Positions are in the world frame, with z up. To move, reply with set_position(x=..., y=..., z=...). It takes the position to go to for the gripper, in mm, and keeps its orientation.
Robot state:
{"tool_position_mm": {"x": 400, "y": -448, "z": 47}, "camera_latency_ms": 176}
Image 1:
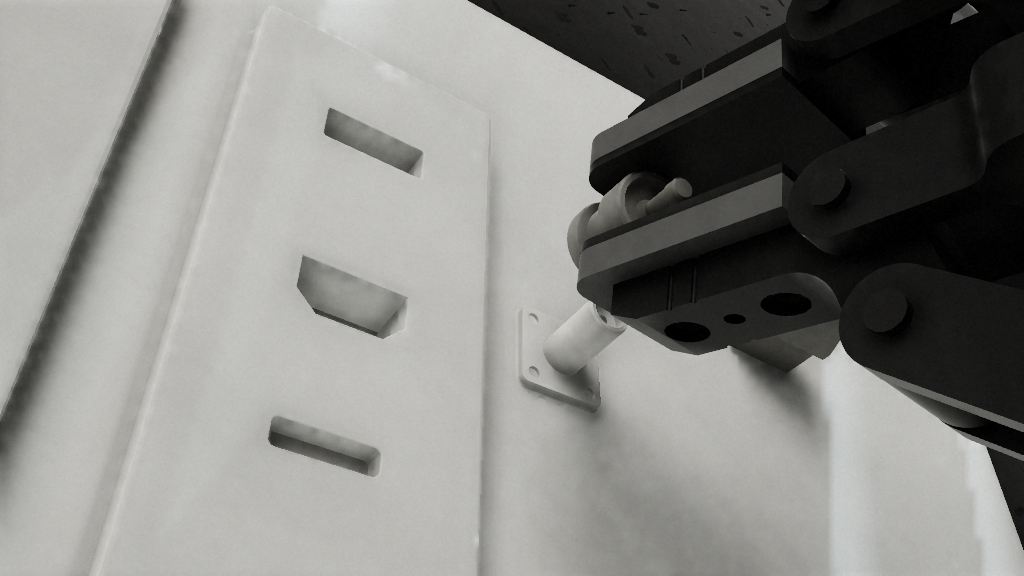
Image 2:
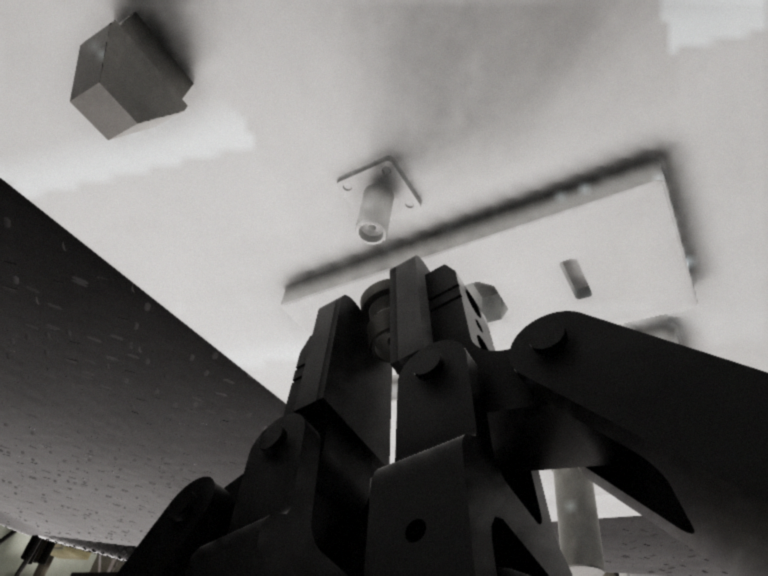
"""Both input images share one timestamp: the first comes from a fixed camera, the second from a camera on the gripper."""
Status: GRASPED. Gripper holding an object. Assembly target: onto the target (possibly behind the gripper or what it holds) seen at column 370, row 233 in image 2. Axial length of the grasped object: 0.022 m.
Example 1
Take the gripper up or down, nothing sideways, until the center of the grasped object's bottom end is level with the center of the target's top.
set_position(x=400, y=-448, z=34)
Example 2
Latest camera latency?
176 ms
